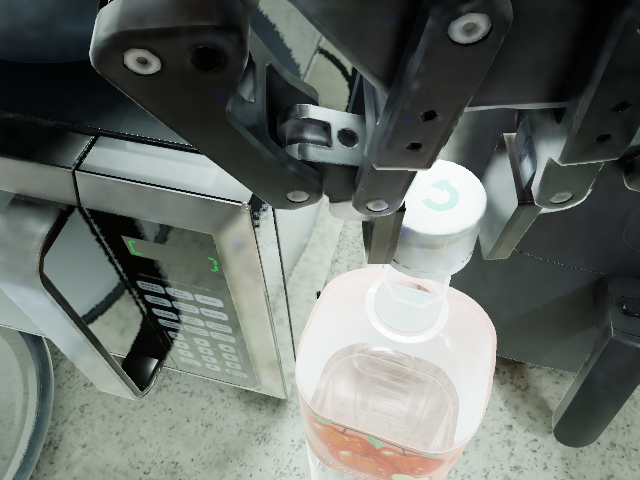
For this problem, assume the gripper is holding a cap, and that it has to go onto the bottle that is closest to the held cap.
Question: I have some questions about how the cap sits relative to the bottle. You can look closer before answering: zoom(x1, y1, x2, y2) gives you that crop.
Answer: zoom(330, 130, 560, 360)
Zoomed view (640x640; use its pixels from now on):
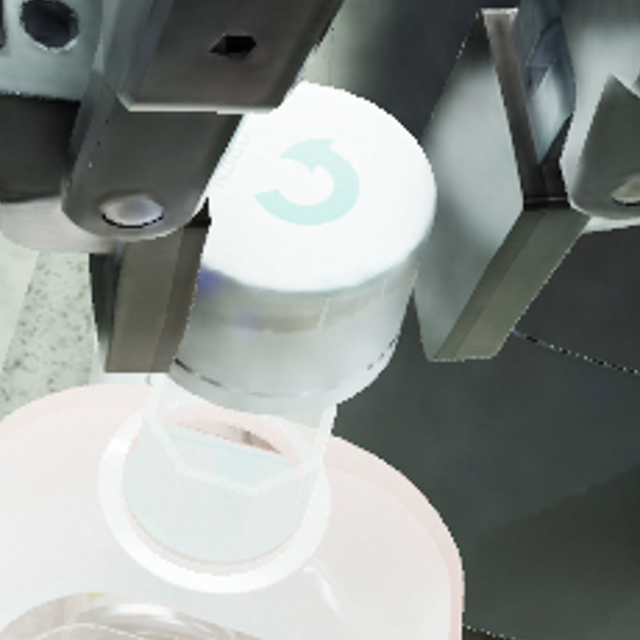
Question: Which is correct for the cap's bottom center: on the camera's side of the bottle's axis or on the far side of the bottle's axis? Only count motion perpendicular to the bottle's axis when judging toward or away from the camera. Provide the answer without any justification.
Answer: camera's side
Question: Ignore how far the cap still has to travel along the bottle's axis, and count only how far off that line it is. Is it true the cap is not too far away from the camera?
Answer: Yes
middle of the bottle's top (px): (241, 410)
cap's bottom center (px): (263, 306)
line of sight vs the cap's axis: 36 deg
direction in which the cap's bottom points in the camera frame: [0.04, 0.58, 0.82]
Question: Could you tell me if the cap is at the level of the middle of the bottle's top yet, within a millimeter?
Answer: no
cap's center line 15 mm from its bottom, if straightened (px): (282, 225)
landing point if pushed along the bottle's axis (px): (235, 420)
